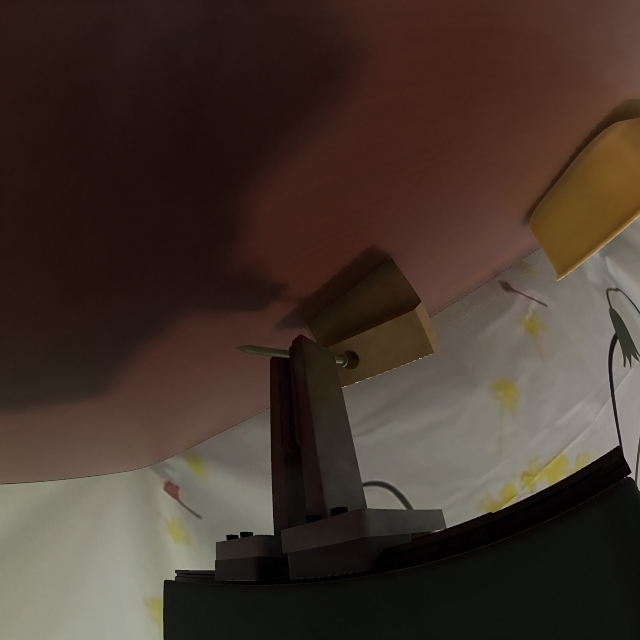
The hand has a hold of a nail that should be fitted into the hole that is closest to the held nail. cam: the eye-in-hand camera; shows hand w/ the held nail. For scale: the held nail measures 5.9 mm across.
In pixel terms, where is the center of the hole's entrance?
(349, 359)
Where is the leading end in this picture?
(342, 360)
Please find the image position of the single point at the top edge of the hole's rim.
(350, 350)
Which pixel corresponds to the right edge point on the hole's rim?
(359, 361)
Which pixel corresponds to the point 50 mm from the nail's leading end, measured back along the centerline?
(257, 350)
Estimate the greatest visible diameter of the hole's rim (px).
20 px
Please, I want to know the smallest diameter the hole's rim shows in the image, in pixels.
18 px
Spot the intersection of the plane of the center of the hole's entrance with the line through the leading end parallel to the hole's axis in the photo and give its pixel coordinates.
(344, 359)
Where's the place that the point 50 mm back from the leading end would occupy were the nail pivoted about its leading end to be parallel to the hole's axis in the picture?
(289, 404)
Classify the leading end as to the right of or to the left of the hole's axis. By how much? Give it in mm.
Left, 2.8 mm
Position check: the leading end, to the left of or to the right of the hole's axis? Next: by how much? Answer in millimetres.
Left, 2.8 mm
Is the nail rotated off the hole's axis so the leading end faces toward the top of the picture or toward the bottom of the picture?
Down
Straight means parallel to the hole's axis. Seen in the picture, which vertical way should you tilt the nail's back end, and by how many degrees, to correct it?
Down, 18°
